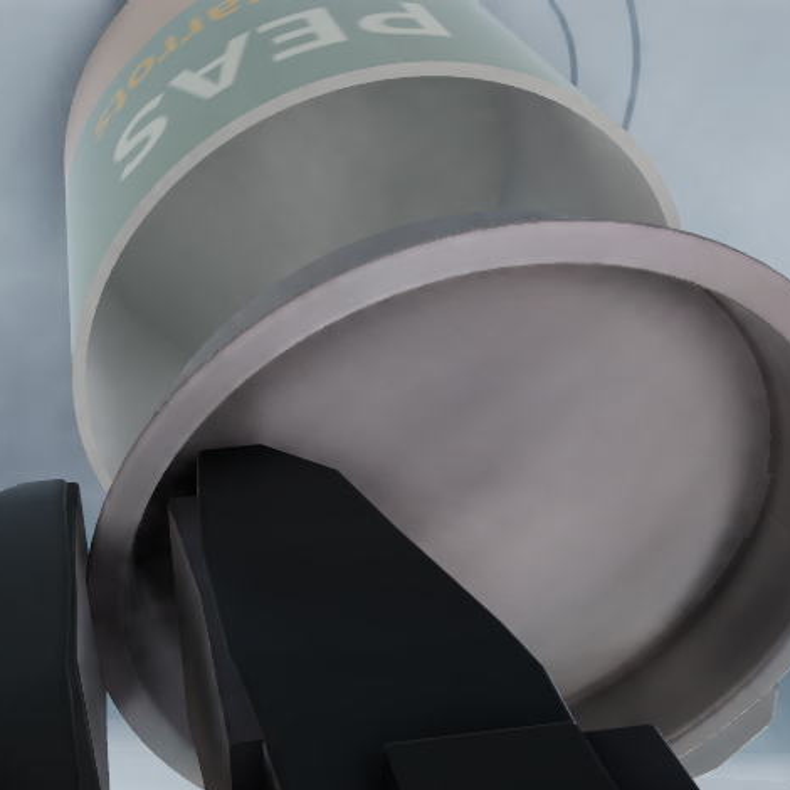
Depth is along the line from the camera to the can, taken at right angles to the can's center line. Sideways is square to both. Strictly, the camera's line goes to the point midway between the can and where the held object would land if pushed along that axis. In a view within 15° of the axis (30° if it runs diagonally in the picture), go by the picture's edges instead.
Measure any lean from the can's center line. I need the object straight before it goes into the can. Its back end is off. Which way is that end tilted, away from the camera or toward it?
Toward the camera.
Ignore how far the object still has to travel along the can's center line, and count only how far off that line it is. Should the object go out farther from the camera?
No
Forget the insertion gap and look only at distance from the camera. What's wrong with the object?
Too far from the camera.
